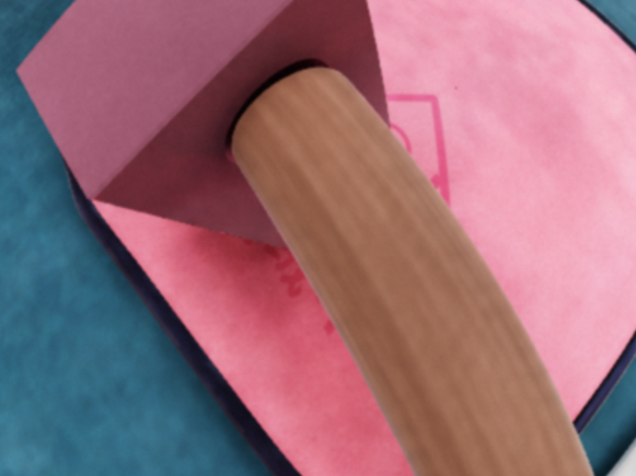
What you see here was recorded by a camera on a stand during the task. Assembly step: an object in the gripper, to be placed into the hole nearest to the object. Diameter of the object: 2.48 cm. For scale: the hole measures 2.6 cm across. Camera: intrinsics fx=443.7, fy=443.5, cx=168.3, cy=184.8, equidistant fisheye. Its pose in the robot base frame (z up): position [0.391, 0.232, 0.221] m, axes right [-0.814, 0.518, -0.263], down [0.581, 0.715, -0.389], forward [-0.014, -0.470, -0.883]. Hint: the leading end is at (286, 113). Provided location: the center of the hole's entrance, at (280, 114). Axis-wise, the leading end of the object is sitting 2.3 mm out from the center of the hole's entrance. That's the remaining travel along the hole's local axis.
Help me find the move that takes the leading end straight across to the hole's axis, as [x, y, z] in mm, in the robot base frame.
[-0.4, 0.0, -3.6]

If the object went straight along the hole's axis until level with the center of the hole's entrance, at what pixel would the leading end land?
(277, 104)

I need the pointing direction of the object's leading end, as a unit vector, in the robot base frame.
[-0.13, -0.99, -0.01]

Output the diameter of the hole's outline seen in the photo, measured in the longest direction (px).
136 px

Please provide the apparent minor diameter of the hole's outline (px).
61 px

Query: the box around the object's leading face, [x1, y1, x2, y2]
[227, 62, 339, 157]

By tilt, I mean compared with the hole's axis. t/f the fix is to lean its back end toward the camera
false

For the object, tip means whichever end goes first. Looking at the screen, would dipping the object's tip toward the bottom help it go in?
Yes

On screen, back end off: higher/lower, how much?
Lower, 7°

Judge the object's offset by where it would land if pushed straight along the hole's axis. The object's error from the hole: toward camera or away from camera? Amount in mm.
Toward camera, 4 mm.

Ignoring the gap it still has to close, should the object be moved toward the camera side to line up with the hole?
No

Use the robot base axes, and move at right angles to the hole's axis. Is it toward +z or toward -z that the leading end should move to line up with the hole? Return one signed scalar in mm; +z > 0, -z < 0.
-4
